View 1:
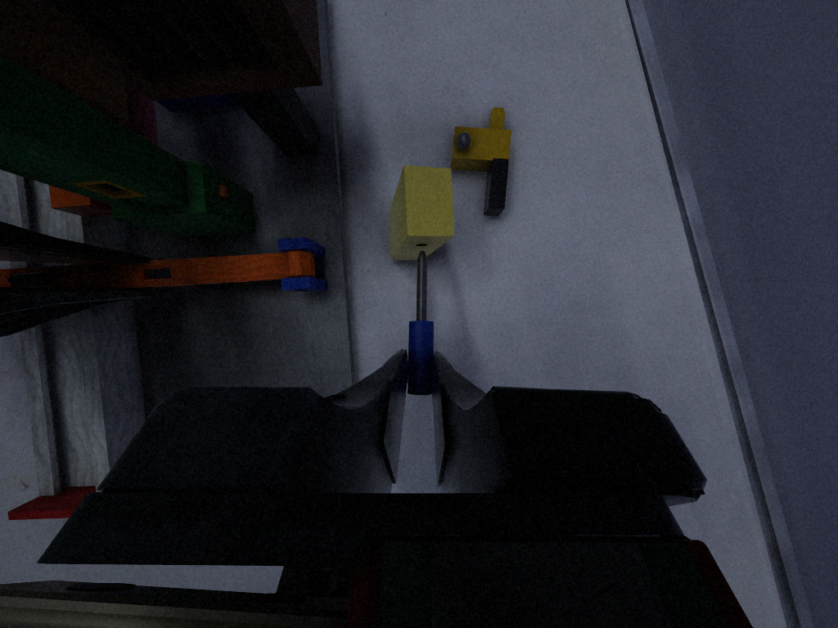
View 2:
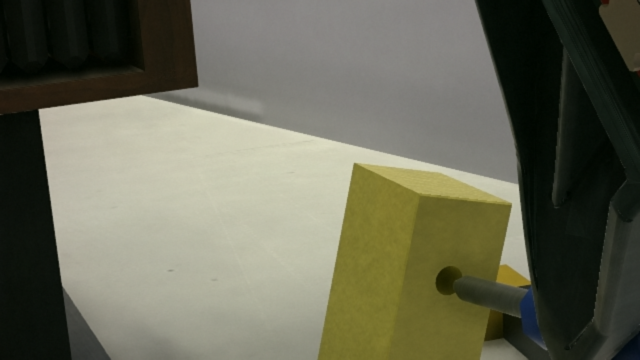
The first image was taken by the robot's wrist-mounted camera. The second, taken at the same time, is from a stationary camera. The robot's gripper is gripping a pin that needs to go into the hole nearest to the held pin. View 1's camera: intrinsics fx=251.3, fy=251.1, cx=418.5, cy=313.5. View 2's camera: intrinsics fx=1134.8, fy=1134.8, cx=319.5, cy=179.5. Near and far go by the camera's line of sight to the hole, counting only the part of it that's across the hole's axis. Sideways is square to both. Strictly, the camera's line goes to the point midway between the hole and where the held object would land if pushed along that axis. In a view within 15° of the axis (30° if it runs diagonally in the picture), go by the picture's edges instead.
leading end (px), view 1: [422, 251]
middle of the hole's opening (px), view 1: [421, 245]
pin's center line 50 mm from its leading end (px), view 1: [421, 333]
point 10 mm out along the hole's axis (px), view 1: [422, 261]
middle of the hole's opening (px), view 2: [449, 280]
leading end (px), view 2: [458, 285]
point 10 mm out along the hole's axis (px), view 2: [470, 293]
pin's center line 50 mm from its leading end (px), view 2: [570, 316]
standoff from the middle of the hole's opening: 3.8 mm
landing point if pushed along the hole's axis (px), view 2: [449, 281]
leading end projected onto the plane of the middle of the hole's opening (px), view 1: [422, 245]
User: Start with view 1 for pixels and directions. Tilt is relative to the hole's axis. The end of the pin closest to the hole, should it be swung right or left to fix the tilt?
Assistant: It should be swung left.
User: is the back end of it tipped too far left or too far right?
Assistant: left
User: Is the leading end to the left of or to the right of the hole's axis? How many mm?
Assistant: right, 0.2 mm
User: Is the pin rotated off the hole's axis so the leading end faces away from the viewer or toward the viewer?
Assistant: away
